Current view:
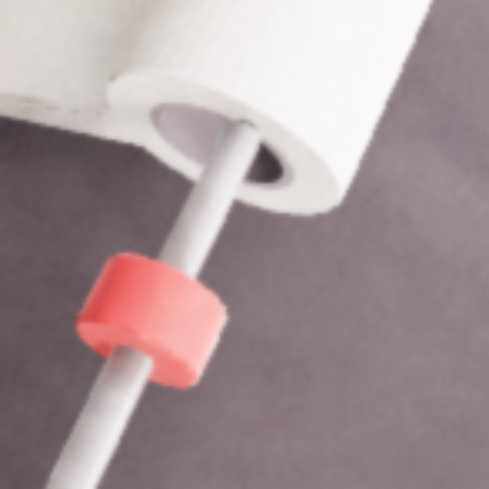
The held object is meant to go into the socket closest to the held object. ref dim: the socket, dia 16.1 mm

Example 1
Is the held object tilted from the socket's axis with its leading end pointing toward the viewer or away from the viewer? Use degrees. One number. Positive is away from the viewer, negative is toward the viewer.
3

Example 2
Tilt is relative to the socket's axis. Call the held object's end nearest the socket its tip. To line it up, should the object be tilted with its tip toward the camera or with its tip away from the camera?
Tilt it 3° with its tip toward the camera.

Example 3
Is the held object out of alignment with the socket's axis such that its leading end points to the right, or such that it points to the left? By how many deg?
0°

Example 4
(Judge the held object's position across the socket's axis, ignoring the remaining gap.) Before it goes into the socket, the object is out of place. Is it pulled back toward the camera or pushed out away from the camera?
Pulled back

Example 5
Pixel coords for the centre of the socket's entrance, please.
(221, 146)

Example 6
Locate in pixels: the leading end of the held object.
(246, 125)

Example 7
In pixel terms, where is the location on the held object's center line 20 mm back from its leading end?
(171, 279)

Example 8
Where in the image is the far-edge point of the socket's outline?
(211, 167)

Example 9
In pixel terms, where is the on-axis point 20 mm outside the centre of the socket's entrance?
(147, 294)

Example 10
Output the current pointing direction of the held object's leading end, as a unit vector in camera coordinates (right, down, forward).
[0.41, -0.79, 0.46]

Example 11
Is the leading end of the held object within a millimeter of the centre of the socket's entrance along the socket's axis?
Yes

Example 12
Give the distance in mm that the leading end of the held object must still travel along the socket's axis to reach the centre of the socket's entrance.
0 mm

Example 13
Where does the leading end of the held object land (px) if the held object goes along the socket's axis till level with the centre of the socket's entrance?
(247, 123)

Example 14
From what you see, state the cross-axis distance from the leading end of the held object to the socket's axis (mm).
11
